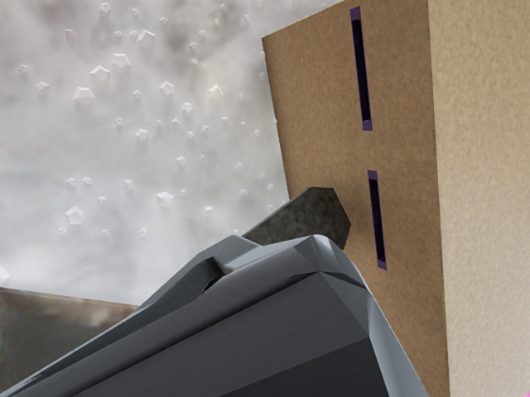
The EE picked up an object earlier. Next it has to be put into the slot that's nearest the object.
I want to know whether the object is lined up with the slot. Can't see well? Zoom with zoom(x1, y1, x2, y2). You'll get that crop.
zoom(260, 70, 470, 280)
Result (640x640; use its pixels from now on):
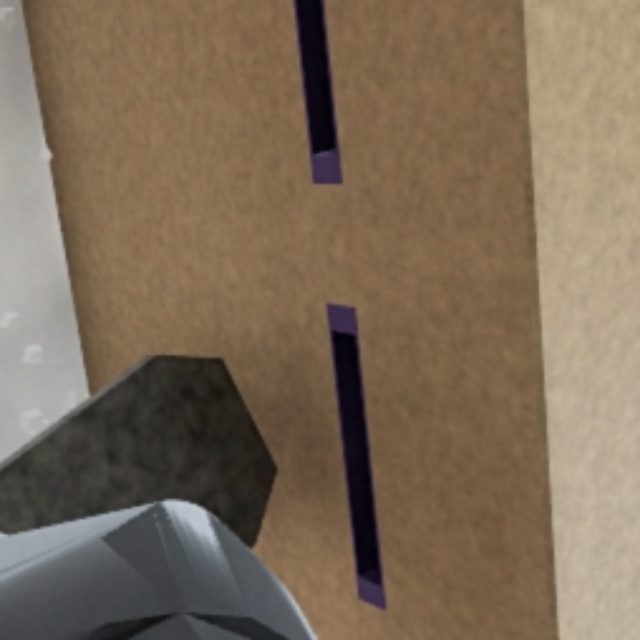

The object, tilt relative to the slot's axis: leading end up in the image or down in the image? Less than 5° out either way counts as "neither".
up

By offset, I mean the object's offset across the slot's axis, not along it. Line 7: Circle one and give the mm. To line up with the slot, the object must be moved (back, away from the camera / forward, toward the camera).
Forward, toward the camera, 9.3 mm

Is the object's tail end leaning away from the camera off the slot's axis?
no

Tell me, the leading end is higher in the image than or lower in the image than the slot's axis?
higher

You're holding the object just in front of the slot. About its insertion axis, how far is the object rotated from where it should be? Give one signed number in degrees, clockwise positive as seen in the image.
-9°

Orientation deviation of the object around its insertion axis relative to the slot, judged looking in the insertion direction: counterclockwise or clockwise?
counterclockwise

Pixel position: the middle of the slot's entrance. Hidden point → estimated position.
x=357, y=461

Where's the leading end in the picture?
x=244, y=414

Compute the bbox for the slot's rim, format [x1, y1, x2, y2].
[331, 330, 381, 586]

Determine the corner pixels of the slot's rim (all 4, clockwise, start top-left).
x=331, y=330, x=355, y=334, x=381, y=586, x=358, y=576

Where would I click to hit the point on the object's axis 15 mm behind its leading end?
x=163, y=485

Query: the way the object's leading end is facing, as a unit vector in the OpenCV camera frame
[0.72, -0.54, 0.44]

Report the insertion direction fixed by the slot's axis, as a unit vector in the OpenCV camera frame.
[0.88, -0.28, 0.38]

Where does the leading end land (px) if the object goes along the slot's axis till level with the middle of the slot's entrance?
x=282, y=400

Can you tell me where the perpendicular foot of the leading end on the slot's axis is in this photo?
x=318, y=476

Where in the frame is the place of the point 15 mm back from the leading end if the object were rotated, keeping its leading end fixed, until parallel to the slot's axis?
x=141, y=451
